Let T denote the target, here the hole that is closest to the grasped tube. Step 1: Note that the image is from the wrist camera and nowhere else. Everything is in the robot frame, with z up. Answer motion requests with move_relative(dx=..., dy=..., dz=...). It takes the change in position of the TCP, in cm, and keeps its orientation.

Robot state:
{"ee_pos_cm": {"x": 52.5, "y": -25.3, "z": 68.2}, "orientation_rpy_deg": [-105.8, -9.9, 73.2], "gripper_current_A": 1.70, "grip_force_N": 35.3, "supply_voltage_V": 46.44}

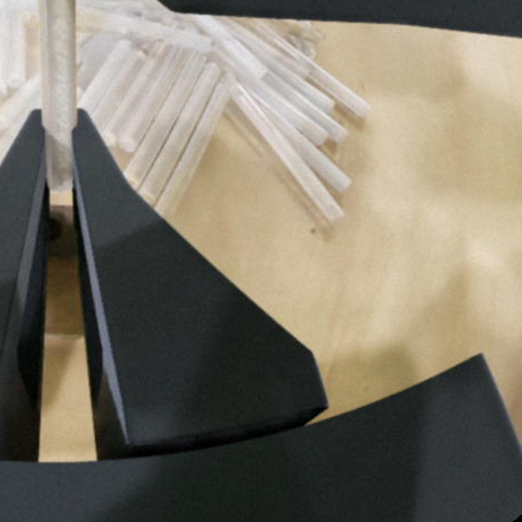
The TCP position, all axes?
{"x": 52.5, "y": -25.3, "z": 68.2}
